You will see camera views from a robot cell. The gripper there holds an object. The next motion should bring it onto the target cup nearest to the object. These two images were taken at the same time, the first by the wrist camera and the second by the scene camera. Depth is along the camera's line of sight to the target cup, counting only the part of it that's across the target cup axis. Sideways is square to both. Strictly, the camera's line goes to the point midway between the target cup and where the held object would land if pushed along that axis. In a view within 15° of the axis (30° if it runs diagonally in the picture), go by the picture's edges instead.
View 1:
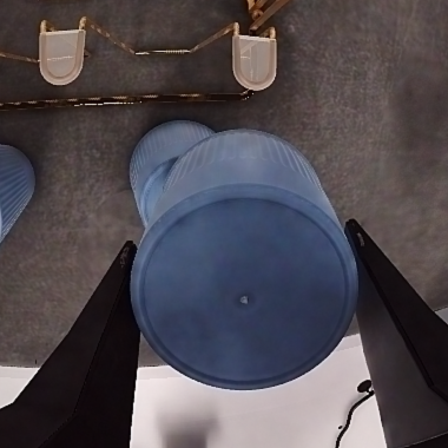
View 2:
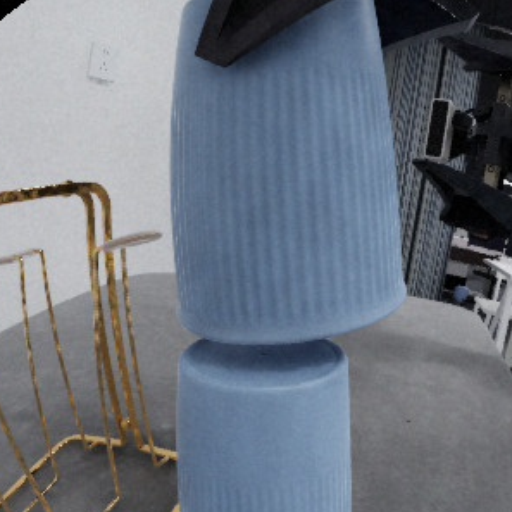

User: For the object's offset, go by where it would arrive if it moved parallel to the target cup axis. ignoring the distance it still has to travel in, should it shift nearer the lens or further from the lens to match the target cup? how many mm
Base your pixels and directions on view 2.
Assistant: nearer the lens, 23.0 mm

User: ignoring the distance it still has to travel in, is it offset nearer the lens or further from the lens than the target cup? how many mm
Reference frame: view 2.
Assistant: further from the lens, 23.0 mm

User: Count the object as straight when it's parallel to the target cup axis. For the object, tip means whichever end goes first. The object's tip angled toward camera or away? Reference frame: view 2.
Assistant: away

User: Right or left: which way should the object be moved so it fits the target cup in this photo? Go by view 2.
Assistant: left

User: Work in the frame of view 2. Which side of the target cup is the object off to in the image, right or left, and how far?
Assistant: Right, 8.5 mm

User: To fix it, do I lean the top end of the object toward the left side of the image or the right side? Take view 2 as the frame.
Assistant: Right side

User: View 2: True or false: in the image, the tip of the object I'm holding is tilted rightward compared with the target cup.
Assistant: True
